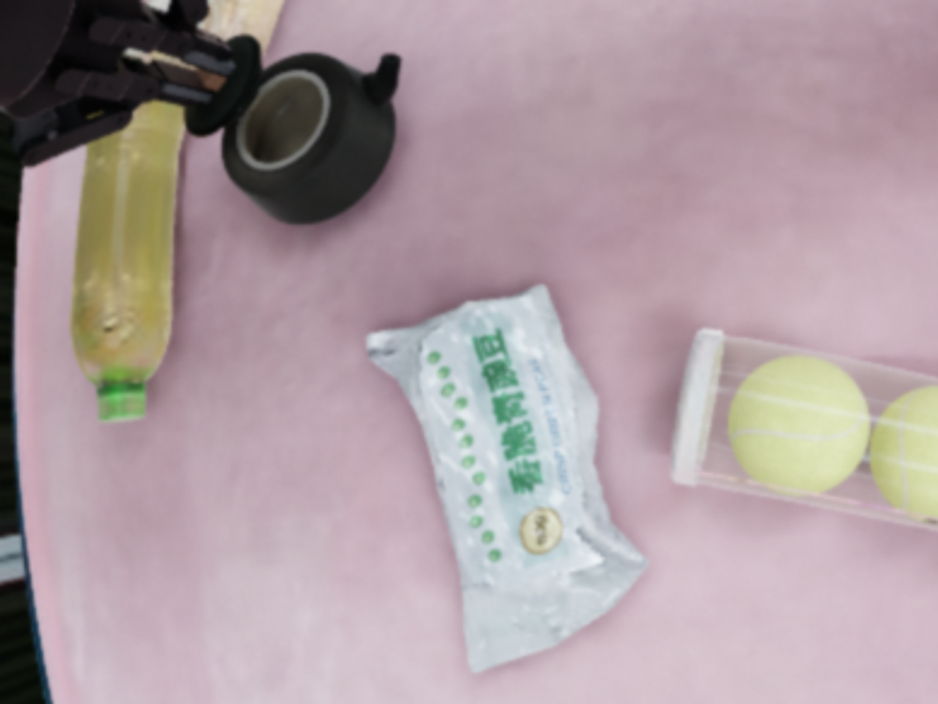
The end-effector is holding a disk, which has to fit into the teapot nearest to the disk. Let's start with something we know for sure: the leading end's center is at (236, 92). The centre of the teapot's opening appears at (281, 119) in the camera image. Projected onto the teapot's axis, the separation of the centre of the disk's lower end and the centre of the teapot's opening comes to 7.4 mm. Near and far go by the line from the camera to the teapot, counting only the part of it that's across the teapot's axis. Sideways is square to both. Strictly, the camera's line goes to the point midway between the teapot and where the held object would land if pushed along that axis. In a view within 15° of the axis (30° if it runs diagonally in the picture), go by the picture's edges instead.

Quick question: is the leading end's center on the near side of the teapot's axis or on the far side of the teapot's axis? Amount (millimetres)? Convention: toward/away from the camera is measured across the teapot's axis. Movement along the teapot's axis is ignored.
34.1 mm to the far side

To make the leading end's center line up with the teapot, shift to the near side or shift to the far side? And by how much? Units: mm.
34.1 mm to the near side

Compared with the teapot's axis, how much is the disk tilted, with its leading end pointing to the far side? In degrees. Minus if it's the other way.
-14

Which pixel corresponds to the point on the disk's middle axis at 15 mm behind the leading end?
(216, 82)

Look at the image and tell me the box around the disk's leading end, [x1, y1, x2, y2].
[210, 57, 263, 127]

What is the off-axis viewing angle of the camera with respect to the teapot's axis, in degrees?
39

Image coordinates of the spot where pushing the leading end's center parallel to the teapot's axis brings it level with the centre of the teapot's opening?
(243, 97)
